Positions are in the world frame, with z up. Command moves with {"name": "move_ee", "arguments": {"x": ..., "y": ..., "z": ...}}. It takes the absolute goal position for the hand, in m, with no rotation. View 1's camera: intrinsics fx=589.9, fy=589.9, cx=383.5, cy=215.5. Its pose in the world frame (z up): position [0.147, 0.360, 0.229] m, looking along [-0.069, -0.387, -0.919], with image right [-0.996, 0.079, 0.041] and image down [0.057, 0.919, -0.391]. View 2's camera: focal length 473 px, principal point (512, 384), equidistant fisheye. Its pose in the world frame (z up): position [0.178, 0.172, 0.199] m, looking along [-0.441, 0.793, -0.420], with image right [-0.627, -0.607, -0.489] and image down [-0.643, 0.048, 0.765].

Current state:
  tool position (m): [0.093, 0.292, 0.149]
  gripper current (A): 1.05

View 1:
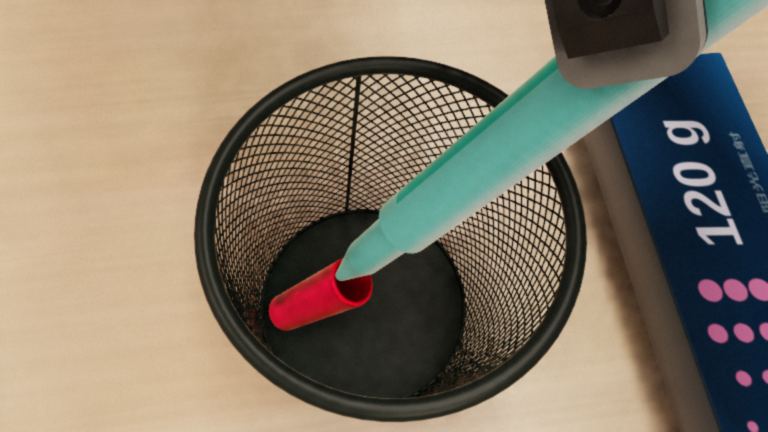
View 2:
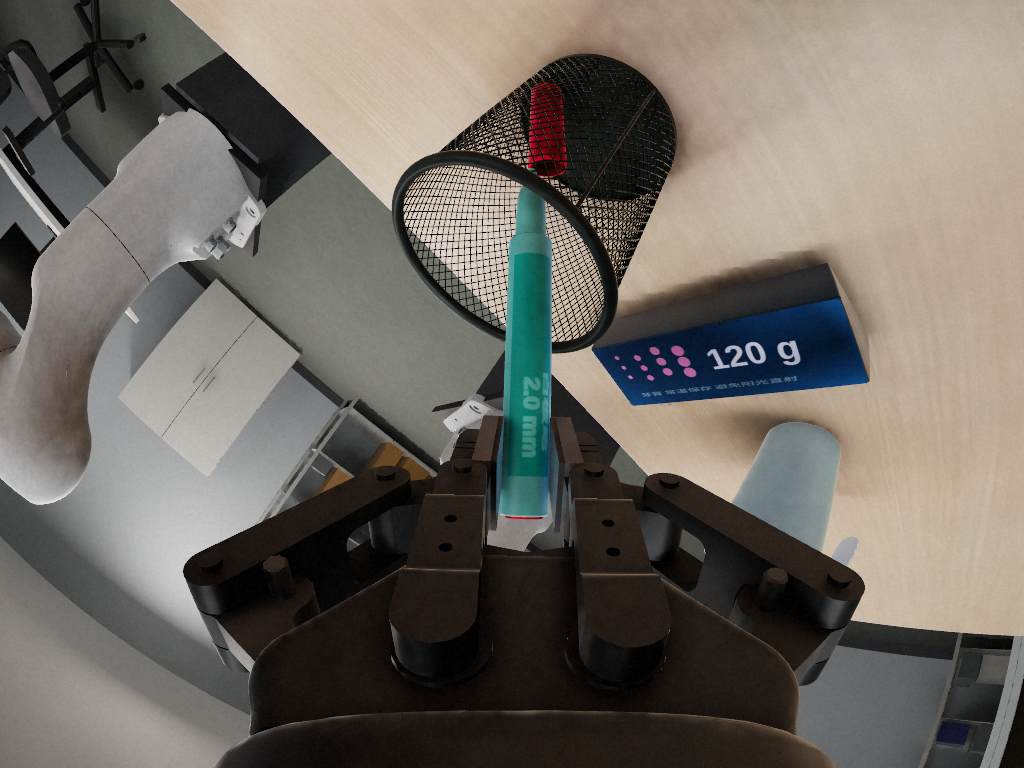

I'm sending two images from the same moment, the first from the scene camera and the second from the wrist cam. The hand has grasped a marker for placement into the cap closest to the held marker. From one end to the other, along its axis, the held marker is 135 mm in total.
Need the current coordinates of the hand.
[0.093, 0.292, 0.149]
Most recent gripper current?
1.05 A
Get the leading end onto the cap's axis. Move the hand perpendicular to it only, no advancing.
{"name": "move_ee", "arguments": {"x": 0.087, "y": 0.291, "z": 0.144}}
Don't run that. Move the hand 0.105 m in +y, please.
{"name": "move_ee", "arguments": {"x": 0.093, "y": 0.397, "z": 0.149}}
